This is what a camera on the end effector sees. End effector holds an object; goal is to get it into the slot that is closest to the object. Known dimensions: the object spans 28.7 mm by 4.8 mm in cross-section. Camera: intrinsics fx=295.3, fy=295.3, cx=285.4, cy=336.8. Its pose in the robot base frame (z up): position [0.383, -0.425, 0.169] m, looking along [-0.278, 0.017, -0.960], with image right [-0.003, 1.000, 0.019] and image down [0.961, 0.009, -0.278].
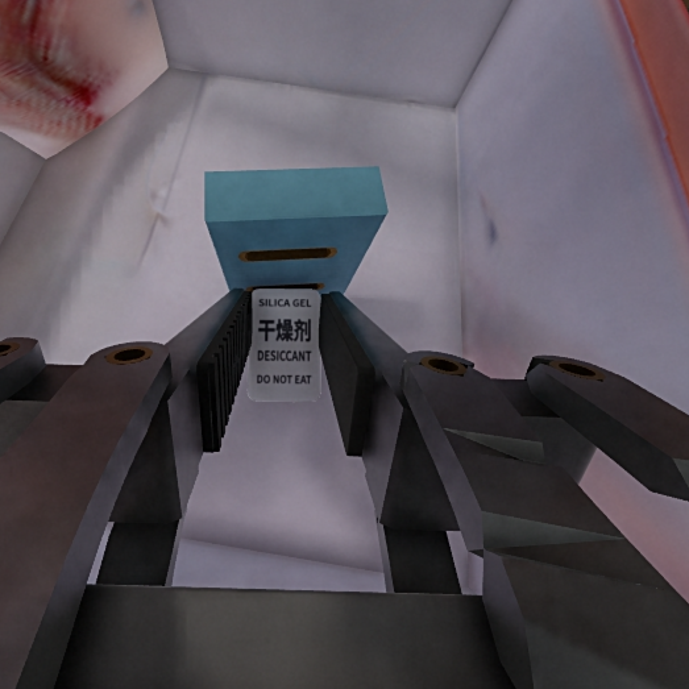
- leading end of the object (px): [285, 288]
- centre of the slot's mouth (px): [285, 288]
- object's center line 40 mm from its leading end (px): [284, 388]
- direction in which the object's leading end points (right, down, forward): [0.01, -0.99, 0.14]
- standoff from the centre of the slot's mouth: 2.9 mm
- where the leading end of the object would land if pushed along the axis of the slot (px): [284, 282]
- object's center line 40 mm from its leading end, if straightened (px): [293, 387]

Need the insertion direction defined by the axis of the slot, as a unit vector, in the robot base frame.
[-1.00, -0.08, 0.00]

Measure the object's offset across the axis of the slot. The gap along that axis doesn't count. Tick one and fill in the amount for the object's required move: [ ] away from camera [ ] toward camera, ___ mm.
Away from camera, 5.9 mm

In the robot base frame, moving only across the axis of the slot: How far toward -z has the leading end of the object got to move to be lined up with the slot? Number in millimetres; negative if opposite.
+5.9

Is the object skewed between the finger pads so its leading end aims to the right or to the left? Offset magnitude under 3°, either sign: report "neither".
neither

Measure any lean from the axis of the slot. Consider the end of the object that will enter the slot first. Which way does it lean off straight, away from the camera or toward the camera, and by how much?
Toward the camera, 7.7°

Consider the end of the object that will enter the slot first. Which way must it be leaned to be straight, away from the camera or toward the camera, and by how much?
Away from the camera, 7.7°

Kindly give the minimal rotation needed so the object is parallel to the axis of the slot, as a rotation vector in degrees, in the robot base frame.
[1, -8, 5]
